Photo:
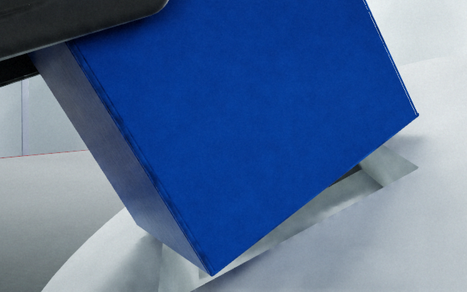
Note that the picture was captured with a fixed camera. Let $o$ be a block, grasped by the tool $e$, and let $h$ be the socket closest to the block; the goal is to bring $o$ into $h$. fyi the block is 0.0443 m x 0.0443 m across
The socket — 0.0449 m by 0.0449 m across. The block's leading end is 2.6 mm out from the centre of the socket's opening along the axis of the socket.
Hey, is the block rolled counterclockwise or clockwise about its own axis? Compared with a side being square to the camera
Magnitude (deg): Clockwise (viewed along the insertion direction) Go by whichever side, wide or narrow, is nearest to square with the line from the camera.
Counterclockwise, 21.0 degrees

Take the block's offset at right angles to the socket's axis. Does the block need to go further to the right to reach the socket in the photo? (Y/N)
N

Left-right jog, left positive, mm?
0.7 mm

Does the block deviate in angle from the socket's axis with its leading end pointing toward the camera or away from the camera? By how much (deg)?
Toward, 0.6 degrees

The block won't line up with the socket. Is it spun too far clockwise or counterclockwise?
It's spun 22.0° too far counterclockwise.
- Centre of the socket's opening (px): (264, 191)
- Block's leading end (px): (260, 177)
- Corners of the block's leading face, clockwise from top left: (136, 225), (288, 120), (421, 115), (212, 278)
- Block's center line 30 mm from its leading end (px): (182, 37)
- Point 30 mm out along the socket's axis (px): (187, 52)
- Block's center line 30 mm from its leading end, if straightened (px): (183, 37)
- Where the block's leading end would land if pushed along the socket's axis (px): (266, 188)
